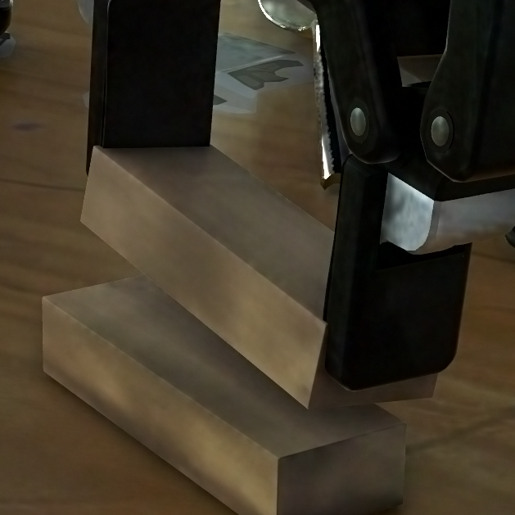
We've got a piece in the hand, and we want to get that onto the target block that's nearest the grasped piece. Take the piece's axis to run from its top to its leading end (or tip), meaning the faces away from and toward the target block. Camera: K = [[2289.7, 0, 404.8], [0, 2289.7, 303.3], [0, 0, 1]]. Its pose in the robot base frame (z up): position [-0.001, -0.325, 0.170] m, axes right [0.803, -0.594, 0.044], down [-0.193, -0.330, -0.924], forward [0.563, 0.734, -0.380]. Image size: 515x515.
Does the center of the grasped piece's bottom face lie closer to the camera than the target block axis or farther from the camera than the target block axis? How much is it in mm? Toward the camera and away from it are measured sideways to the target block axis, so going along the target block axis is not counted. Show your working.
Leading end at (247, 305), target block at (214, 356)
Gap along the axis ≈ 6.4 mm
Pushed straight on, it lands at (246, 340)
Its miss has a component of 16.3 px farther from the camera
Scale that way ≈ 2.38 px/mm
Offset = 16.3 / 2.38 = 6.8 mm
So: 6.8 mm farther

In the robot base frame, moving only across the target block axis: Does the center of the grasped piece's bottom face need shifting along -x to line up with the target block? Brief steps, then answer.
Move right ≈ -5.3 mm, along [0.84, -0.54, 0.00]
Move farther from the camera ≈ -6.8 mm, along [0.54, 0.84, 0.00]
x: -5.3 × 0.84 + -6.8 × 0.54 = -8.1 mm
So: Yes

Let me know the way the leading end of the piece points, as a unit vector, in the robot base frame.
[-0.15, 0.09, -0.99]

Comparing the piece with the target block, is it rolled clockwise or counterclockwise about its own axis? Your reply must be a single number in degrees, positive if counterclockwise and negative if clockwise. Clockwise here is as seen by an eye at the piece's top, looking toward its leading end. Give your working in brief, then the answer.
Across its leading end, its midline runs from (185, 309) to (306, 301)
Matched to the target block, that would run from (186, 310) to (306, 301)
So it's rolled about 1° clockwise
So: -1

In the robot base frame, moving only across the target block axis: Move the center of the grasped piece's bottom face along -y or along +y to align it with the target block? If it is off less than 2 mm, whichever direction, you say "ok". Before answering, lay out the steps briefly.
Move right ≈ -5.3 mm, along [0.84, -0.54, 0.00]
Move farther from the camera ≈ -6.8 mm, along [0.54, 0.84, 0.00]
y: -5.3 × -0.54 + -6.8 × 0.84 = -2.8 mm
So: -y

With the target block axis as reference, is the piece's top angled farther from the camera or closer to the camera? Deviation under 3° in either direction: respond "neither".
neither

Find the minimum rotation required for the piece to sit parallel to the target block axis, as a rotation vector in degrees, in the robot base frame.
[-5, -8, 0]

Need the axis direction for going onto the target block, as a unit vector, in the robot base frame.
[0.00, 0.00, -1.00]

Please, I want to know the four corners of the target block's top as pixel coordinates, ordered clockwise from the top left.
(39, 295), (162, 269), (410, 423), (277, 460)

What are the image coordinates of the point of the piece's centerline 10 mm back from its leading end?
(258, 251)

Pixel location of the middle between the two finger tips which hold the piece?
(251, 315)

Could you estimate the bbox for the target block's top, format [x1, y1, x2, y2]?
[39, 269, 410, 460]

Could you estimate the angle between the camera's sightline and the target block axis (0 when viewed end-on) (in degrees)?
66

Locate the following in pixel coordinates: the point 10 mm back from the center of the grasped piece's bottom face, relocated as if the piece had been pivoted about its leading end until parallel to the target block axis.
(248, 250)

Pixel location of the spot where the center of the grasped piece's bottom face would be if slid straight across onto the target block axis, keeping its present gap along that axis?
(215, 320)
